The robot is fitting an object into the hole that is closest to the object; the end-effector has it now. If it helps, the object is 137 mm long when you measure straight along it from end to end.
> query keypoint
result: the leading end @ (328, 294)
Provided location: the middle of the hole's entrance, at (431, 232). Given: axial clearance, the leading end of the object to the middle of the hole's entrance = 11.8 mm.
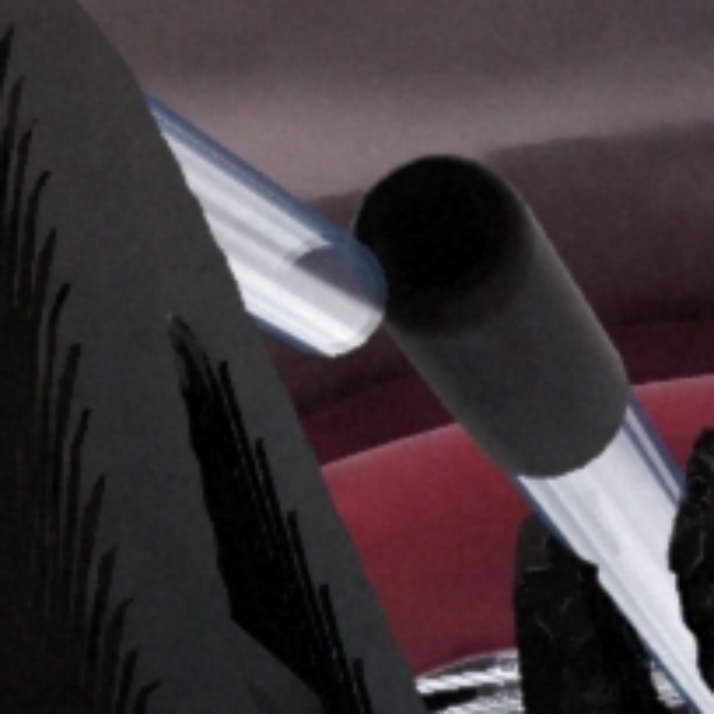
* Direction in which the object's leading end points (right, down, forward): [0.25, 0.23, 0.94]
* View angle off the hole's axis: 27.2°
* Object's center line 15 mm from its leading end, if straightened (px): (224, 165)

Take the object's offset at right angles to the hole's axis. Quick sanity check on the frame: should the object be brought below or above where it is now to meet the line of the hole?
Above

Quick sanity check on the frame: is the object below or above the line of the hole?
Below

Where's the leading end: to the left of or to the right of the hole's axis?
Left

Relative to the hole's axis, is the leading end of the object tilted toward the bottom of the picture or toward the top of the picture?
Up

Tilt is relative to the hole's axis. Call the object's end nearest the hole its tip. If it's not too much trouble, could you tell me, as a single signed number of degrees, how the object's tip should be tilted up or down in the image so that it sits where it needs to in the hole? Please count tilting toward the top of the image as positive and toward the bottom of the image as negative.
-11.5°

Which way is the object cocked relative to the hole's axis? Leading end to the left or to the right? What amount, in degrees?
Left, 0.6°
